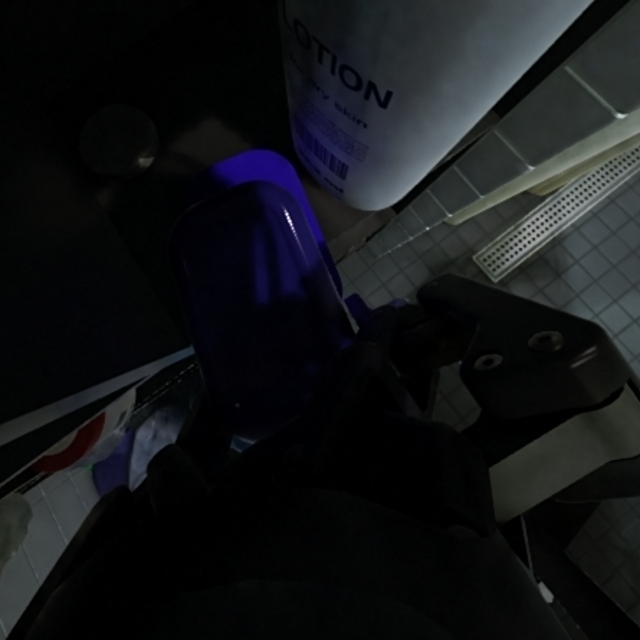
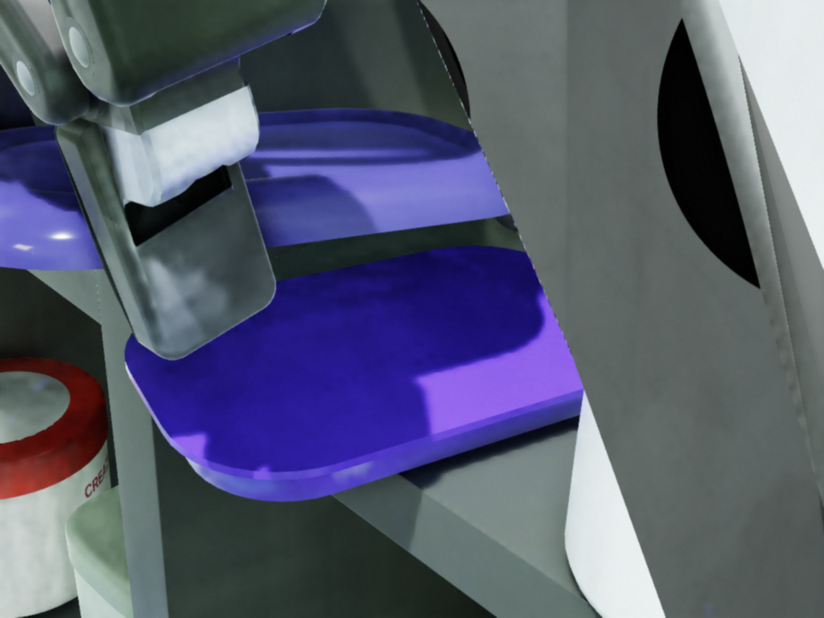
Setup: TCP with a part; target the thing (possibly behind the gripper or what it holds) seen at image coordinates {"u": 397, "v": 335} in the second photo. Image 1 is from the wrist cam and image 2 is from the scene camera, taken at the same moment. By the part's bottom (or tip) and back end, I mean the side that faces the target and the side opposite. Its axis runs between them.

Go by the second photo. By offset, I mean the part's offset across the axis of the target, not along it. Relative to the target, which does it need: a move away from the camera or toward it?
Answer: away
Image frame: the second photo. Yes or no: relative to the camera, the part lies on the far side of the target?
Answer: No
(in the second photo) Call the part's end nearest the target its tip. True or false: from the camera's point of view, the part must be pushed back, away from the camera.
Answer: True
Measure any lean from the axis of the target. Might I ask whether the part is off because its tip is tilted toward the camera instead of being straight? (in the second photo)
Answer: Yes
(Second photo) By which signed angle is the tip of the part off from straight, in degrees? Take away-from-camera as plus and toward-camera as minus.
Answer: -6°
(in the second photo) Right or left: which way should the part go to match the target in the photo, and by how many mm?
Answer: Right, 31 mm
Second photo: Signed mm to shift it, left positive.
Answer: -31 mm
